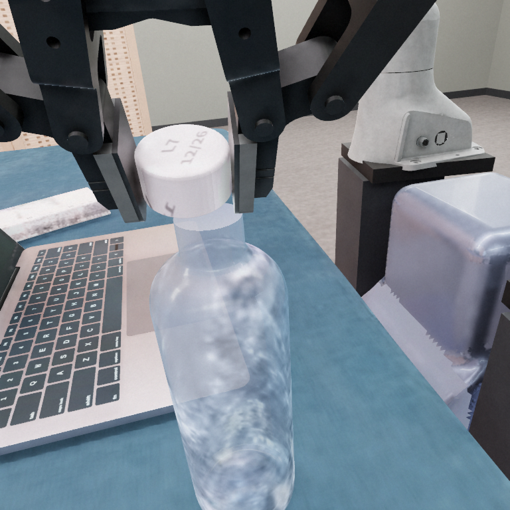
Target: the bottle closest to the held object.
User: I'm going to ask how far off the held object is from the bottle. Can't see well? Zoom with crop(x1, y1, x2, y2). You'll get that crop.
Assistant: crop(130, 80, 320, 270)
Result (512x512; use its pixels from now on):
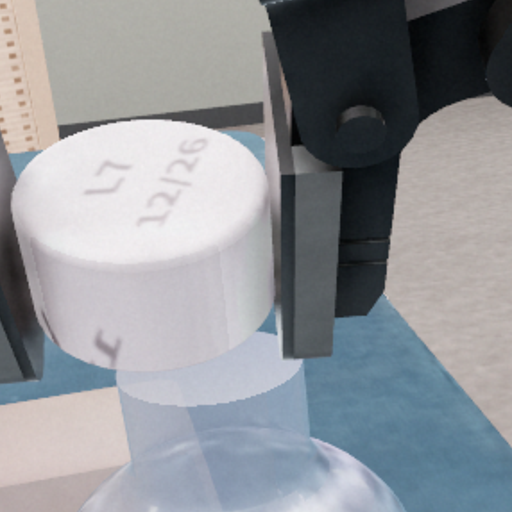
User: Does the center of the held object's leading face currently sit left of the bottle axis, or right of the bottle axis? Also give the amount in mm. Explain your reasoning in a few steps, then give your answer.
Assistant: Bottom at x=156, y=292, bottle at x=210, y=365
Gap along the axis ≈ 10.9 mm
Pushed straight on, it lands at x=167, y=366
Its miss has a component of 42.2 px left
Scale that way ≈ 7.23 px/mm
Offset = 42.2 / 7.23 = 5.8 mm
Answer: 5.8 mm left
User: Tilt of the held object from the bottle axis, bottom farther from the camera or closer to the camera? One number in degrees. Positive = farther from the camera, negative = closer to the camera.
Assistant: 19
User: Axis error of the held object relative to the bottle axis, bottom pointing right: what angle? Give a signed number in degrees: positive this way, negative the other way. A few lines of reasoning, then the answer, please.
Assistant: Bottom at x=156, y=292
10 mm back along its center line: x=147, y=231
If it were straight, that would be at x=145, y=219
The difference has a component of 1.0 px right
At about 7.8 px/mm, that's 1.0 / 7.8 = 0.1 mm
Its upper end leans asin(0.1 / 10) = 1° that way, so its bottom points left
Answer: -1
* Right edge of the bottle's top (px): x=303, y=353
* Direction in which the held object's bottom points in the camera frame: [-0.01, 0.67, 0.74]
